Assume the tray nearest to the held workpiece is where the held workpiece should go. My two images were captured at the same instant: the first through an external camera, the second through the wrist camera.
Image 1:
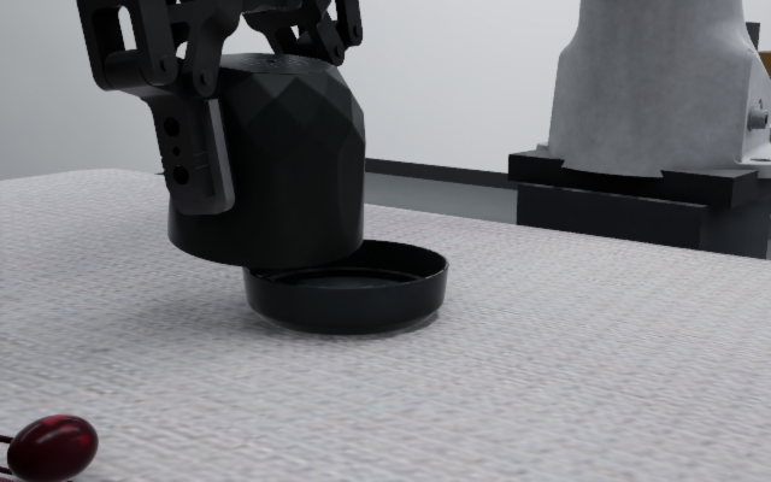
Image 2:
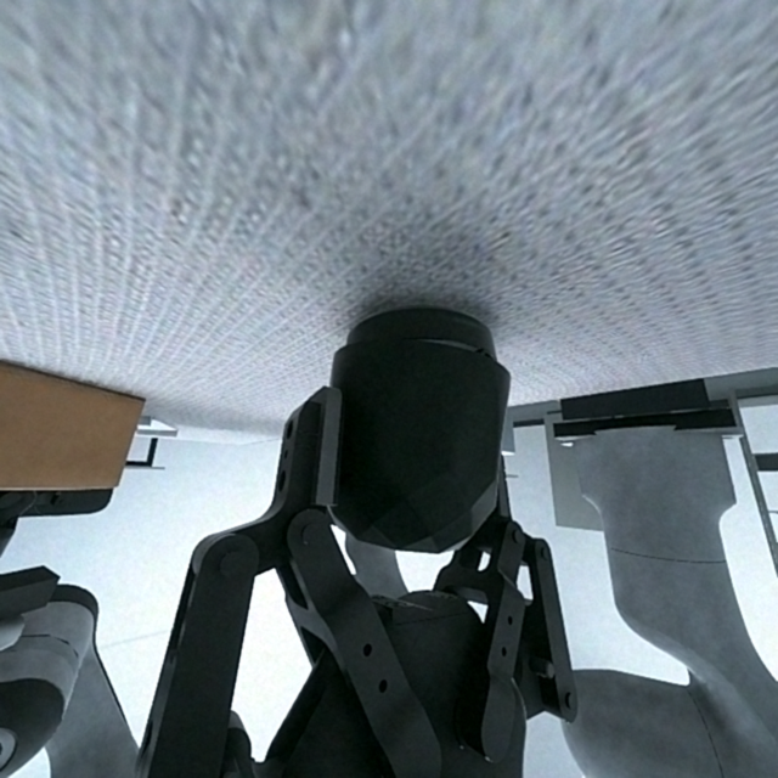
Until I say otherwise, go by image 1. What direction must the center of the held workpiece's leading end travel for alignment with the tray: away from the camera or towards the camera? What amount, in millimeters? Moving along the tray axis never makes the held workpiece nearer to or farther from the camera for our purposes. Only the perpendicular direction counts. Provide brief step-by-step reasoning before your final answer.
Image 1: leading end at (266, 233), tray at (345, 261)
Image 2: leading end at (419, 373), tray at (418, 370)
Let g be the gap along the axis, d the offset away from image 1's camera, and s the offset to the right in image 1
s ≈ -30.5 mm
In image 1 it looks 10.6 mm out along the axis: 0.97 g + 0.24 d + 0.01 s = 10.6
In image 2 it looks 0.4 mm across the axis (right is positive): 0.99 d - 0.14 s = 0.4
Solving: g = 12.2 mm, d = -3.9 mm
Answer: Away, 3.9 mm

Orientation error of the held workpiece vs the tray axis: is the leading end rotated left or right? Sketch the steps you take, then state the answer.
Leading end at (266, 233)
50 mm back along its center line: (270, 104)
If it were straight, that would be at (264, 102)
The difference has a component of 6.7 px right
At about 2.73 px/mm, that's 6.7 / 2.73 = 2.5 mm
Its tail end leans asin(2.5 / 50) = 3° that way, so its leading end points left
Answer: Left

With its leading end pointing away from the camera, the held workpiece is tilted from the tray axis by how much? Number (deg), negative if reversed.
7

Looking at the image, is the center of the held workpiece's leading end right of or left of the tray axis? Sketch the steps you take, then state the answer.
Leading end at (266, 233), tray at (345, 261)
Gap along the axis ≈ 12.2 mm
Pushed straight in, it lands at (267, 264)
Its miss has a component of 78.7 px left
Scale that way ≈ 2.58 px/mm
Offset = 78.7 / 2.58 = 30.5 mm
Answer: Left
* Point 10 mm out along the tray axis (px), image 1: (345, 236)
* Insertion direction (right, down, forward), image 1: [-0.01, 0.98, 0.22]
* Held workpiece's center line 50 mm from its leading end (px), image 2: (403, 493)
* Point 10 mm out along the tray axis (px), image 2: (418, 388)
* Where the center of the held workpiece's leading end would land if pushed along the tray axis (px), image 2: (419, 347)
